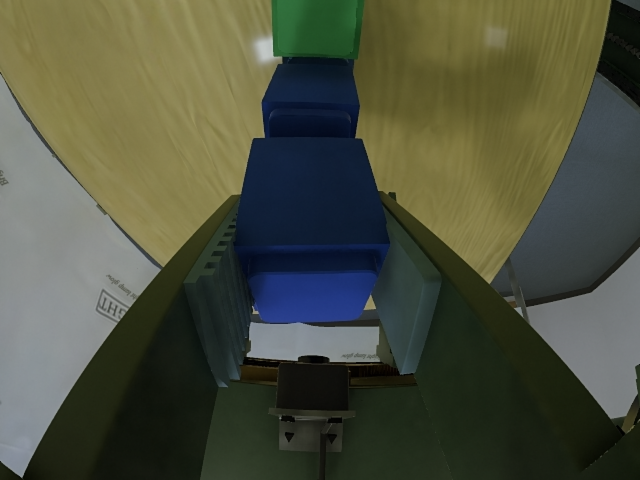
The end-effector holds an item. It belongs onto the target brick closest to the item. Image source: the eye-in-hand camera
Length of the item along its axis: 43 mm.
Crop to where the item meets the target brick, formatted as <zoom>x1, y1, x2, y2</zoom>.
<zoom>110, 30, 460, 380</zoom>
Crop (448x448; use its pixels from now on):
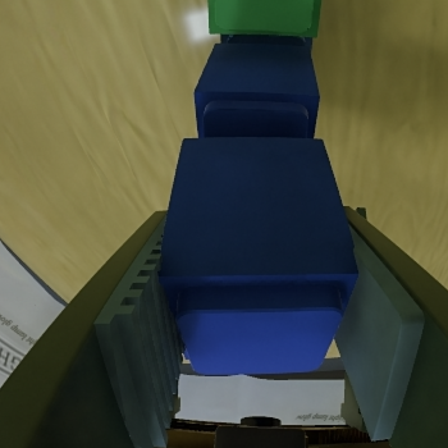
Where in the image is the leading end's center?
[251, 189]
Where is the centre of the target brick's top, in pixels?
[254, 152]
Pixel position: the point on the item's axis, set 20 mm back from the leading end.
[254, 249]
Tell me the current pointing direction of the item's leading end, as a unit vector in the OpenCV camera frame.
[-0.06, -0.79, 0.60]
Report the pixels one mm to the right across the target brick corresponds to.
3.7
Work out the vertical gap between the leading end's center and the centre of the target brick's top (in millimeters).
10.6
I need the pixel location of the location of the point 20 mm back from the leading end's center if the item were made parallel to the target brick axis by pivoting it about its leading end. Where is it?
[246, 251]
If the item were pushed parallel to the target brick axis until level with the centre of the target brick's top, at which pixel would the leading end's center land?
[253, 164]
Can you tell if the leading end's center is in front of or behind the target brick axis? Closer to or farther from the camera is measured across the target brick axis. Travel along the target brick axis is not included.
behind
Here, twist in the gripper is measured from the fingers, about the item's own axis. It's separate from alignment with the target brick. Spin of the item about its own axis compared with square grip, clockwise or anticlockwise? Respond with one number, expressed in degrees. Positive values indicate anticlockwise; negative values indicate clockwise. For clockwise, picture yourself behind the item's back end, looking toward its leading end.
-1
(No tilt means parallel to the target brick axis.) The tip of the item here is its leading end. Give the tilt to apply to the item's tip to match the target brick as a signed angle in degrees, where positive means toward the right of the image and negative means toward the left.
+4°
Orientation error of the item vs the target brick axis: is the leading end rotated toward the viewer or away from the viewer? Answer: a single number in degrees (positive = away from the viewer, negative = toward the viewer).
2
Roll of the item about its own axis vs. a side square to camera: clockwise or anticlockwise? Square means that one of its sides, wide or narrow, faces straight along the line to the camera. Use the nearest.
clockwise
